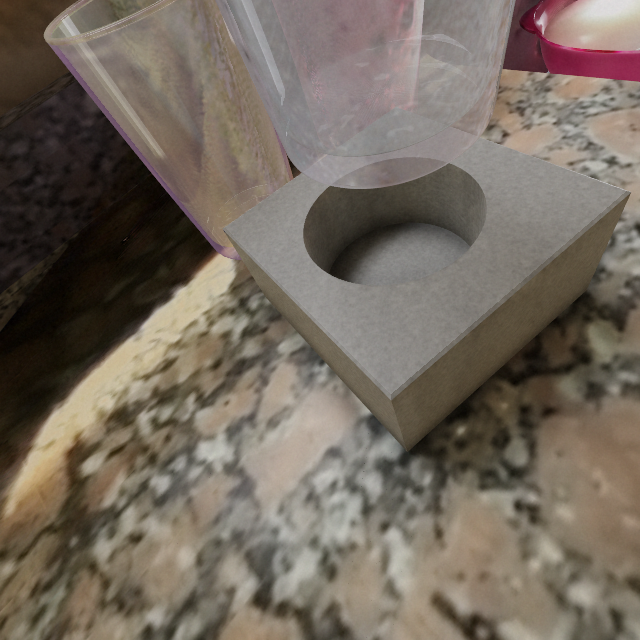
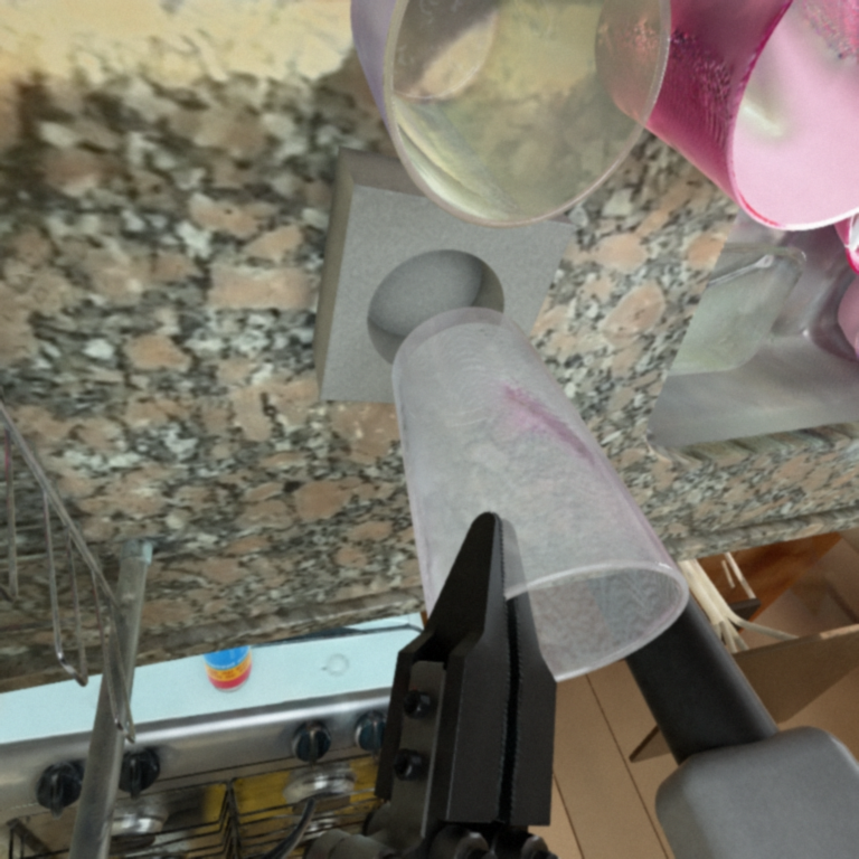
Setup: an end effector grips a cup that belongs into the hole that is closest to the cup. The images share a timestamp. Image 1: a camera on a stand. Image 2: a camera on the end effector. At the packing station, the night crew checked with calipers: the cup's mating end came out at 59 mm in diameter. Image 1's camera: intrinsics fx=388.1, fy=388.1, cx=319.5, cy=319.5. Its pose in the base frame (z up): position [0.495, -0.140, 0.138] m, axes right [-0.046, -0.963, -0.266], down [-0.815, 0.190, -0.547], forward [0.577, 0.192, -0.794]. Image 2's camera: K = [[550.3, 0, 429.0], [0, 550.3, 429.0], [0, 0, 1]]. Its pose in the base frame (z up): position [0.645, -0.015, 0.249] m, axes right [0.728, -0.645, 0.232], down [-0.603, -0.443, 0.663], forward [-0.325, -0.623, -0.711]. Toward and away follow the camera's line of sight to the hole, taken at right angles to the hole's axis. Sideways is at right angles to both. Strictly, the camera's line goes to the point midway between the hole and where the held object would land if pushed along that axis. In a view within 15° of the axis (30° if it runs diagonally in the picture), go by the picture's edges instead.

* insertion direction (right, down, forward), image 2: [-0.23, -0.66, 0.71]
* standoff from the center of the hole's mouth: 32.6 mm
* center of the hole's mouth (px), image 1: (389, 214)
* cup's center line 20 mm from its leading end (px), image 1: (372, 41)

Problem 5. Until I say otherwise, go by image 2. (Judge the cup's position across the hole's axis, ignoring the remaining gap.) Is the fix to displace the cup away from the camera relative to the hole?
No

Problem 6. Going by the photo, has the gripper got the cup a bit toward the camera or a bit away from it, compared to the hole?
A bit away from the camera, 2.6 mm.
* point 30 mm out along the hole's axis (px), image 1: (375, 132)
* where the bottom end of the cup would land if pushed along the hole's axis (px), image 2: (439, 321)
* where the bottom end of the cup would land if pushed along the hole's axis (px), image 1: (396, 213)
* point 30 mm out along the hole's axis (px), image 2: (455, 356)
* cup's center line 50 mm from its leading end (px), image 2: (494, 456)

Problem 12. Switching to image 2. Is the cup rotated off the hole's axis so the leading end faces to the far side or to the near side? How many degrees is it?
near side, 1 degree
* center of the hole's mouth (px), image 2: (437, 317)
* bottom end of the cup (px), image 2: (459, 364)
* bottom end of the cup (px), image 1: (383, 121)

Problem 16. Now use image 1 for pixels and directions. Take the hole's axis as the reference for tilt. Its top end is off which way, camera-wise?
Toward the camera.

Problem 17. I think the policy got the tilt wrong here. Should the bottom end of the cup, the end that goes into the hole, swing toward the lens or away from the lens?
toward
